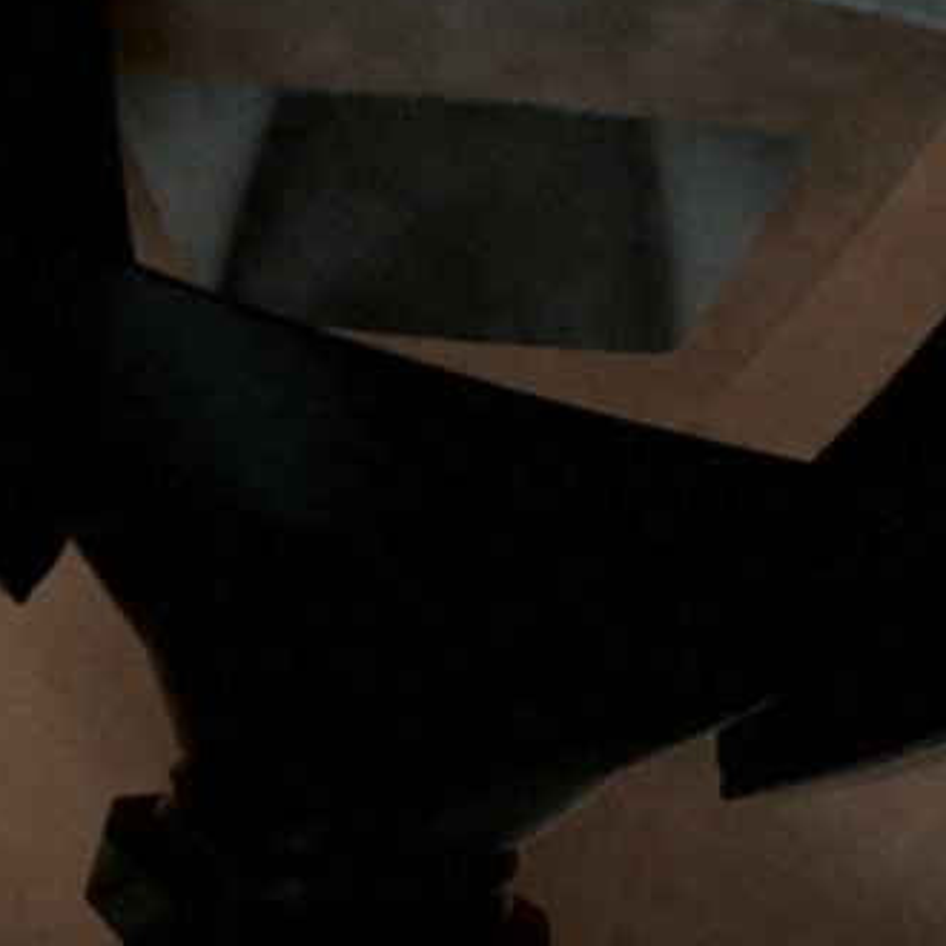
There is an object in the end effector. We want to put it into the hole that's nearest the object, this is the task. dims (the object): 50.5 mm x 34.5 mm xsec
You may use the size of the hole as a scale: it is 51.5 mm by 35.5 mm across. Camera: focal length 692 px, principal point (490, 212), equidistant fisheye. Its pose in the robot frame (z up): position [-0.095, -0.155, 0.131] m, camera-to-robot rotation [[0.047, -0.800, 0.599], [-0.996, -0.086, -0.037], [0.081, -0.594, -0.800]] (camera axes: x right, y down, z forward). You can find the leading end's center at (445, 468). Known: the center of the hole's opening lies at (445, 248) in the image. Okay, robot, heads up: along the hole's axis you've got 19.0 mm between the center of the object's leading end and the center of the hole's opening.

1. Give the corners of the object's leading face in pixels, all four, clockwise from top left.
(65, 228), (893, 472), (667, 574), (179, 432)
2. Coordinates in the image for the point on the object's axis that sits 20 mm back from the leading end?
(370, 733)
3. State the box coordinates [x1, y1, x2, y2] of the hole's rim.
[100, 76, 816, 354]
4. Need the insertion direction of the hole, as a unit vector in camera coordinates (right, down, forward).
[0.05, -0.80, 0.60]
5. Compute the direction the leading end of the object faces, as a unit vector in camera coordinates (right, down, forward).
[0.22, -0.74, 0.63]
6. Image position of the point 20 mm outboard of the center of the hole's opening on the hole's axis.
(423, 478)
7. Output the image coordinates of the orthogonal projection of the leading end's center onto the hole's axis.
(425, 465)
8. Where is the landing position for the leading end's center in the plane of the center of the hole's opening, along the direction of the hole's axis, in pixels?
(462, 252)
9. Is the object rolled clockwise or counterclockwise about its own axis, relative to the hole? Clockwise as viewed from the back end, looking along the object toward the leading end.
clockwise
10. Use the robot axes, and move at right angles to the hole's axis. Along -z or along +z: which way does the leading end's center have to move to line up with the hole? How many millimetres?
+z, 0.4 mm
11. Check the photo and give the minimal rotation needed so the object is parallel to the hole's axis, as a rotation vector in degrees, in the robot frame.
[0, -2, 10]
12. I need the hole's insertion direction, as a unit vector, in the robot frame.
[1.00, 0.00, 0.00]
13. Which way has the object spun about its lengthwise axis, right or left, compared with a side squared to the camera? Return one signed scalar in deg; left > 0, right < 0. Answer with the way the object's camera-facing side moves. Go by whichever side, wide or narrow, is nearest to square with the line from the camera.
-3
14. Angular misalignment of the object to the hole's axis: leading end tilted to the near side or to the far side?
far side
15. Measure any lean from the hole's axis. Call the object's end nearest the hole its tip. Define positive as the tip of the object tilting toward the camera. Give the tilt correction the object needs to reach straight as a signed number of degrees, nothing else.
2
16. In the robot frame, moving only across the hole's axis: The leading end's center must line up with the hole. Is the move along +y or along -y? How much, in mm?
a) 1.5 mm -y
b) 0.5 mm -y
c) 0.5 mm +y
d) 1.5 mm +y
d
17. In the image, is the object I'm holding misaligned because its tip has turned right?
Yes
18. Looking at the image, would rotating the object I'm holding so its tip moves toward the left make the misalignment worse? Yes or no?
No
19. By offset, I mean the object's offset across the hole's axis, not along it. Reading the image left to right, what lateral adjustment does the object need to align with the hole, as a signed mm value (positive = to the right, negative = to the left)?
-1.5 mm
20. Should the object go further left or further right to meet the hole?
left
